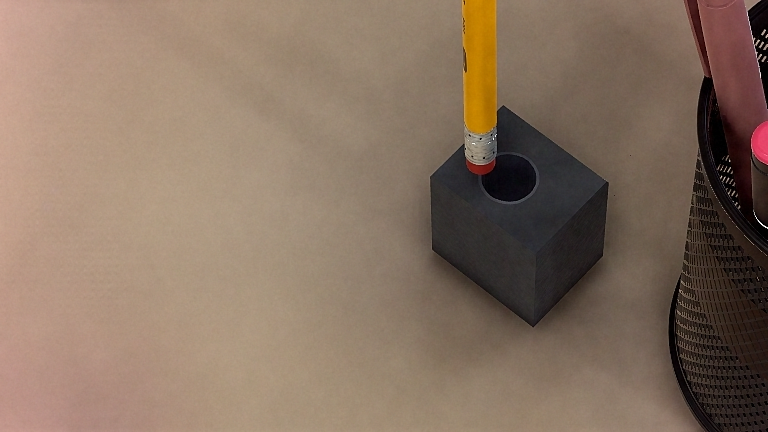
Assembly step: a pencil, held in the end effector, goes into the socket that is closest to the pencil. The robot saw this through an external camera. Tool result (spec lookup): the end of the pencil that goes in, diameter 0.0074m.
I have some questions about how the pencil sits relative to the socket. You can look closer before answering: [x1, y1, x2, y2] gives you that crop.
[410, 60, 600, 250]
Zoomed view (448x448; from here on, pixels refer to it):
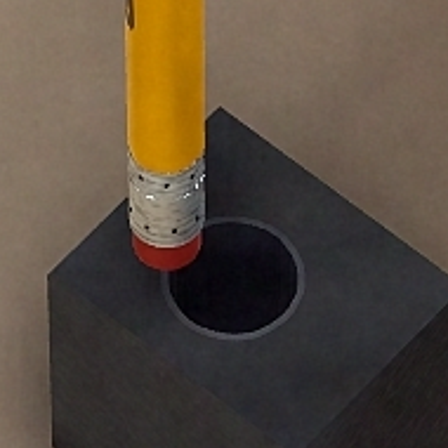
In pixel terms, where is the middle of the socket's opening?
(233, 277)
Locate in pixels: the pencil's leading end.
(167, 245)
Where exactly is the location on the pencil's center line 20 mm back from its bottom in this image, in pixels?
(165, 123)
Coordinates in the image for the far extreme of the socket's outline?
(233, 221)
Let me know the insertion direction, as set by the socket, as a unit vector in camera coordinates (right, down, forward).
[0.03, 0.49, 0.87]
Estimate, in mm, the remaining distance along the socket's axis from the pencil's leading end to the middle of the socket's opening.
4.7 mm
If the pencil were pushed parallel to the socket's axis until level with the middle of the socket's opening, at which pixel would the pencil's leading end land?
(167, 269)
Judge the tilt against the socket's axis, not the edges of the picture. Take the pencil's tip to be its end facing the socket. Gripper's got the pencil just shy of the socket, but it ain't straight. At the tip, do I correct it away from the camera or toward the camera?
Away
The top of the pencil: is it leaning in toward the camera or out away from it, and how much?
Out away from the camera, 5 degrees
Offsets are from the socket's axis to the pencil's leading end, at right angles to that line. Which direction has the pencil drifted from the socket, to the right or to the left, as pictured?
It has drifted to the left.
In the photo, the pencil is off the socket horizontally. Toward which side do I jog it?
The right side
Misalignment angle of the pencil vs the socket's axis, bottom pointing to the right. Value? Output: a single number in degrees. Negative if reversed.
+1
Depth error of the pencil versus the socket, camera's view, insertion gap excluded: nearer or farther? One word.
farther
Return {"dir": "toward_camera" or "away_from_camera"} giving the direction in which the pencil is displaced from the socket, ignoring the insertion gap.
{"dir": "away_from_camera"}
